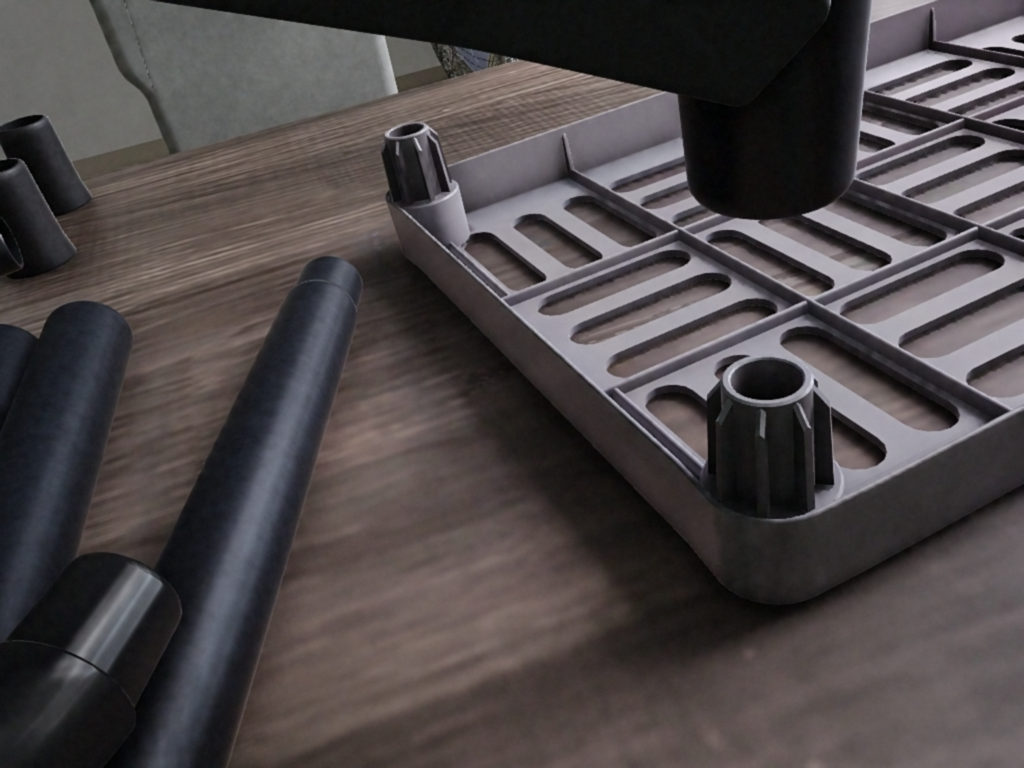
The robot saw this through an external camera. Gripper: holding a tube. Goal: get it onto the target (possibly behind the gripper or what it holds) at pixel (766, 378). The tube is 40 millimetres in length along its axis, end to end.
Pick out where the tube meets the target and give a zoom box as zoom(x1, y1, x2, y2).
zoom(520, 0, 1010, 490)
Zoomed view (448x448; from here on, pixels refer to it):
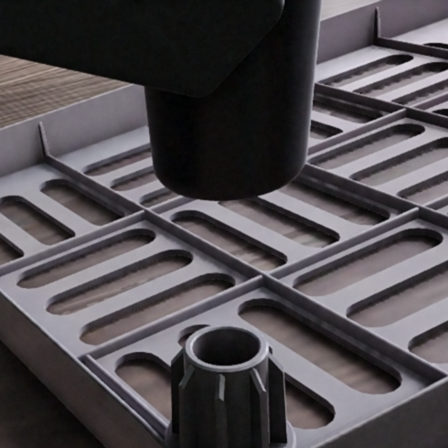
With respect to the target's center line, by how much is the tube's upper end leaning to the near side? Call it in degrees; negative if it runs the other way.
3
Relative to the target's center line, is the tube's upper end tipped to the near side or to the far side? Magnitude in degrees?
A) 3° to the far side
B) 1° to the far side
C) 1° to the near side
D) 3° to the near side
D
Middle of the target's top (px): (225, 345)
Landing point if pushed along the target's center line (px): (230, 336)
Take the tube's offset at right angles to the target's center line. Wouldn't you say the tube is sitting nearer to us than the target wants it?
No
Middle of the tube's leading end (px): (228, 168)
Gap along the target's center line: 0.0317 m
